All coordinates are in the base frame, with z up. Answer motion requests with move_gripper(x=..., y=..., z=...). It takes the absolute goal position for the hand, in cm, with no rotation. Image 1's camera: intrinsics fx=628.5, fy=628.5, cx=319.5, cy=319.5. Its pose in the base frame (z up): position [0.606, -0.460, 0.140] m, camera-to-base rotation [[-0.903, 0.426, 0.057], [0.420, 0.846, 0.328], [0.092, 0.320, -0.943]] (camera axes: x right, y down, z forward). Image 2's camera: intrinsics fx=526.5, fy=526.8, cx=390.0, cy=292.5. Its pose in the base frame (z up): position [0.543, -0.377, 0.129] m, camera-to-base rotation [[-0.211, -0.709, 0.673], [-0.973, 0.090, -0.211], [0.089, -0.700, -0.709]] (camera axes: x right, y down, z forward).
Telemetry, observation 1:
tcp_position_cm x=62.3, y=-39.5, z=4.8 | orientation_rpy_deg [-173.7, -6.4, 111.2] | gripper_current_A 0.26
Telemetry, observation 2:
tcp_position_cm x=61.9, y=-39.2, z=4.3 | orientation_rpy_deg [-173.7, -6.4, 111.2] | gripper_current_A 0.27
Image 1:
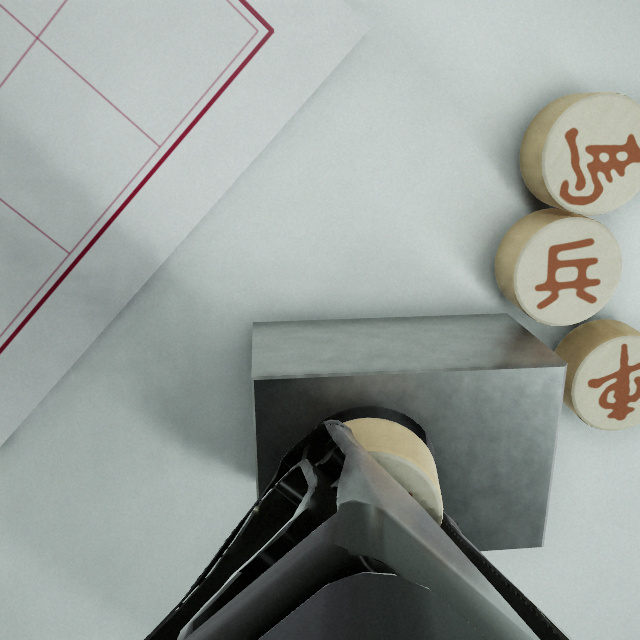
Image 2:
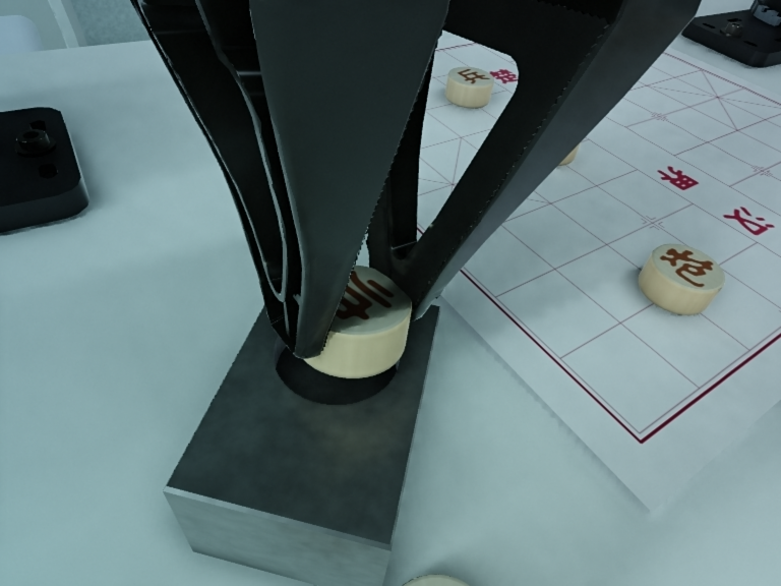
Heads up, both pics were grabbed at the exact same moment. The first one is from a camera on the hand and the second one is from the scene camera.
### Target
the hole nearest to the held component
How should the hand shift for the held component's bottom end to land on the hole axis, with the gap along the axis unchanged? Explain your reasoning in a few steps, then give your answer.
Now at x=61.9, y=-39.2, z=4.3
Move by x=0.1, y=0.3, z=0.0
x: 61.9 + 0.1 = 62.0
y: -39.2 + 0.3 = -38.9
z: 4.3 + 0.0 = 4.3
Final answer: move_gripper(x=62.0, y=-38.9, z=4.3)
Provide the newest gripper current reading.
0.27 A
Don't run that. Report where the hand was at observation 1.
x=62.3, y=-39.5, z=4.8
